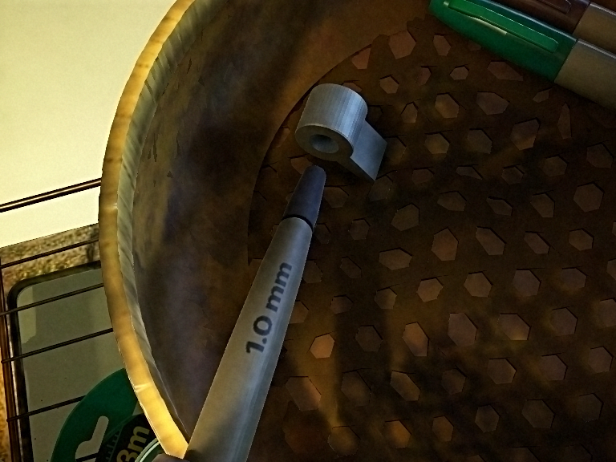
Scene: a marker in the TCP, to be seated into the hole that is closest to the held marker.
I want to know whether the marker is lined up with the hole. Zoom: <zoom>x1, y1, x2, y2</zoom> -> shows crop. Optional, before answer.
<zoom>230, 120, 400, 290</zoom>
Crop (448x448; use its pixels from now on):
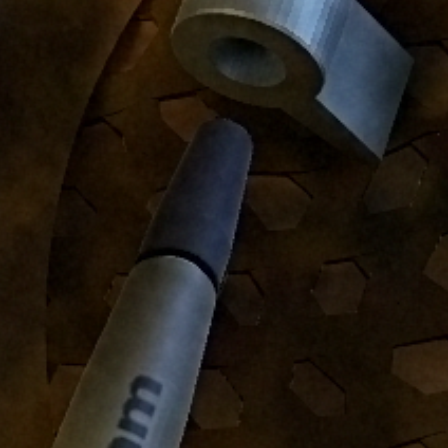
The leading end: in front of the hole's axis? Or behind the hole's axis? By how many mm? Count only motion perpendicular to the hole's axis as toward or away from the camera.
in front, 2.4 mm
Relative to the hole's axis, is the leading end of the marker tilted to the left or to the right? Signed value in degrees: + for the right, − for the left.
-1
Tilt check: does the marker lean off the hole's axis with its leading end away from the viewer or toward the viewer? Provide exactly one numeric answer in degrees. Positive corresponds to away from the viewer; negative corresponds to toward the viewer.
21
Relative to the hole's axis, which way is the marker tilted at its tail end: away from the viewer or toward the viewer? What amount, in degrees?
toward, 21 degrees
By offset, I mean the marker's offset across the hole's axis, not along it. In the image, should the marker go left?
Yes
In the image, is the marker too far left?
No
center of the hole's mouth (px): [246, 62]
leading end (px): [223, 140]
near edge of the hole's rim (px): [254, 41]
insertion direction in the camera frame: [0.31, -0.86, 0.40]
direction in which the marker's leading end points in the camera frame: [0.22, -0.68, 0.70]
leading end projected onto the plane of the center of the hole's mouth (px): [255, 54]
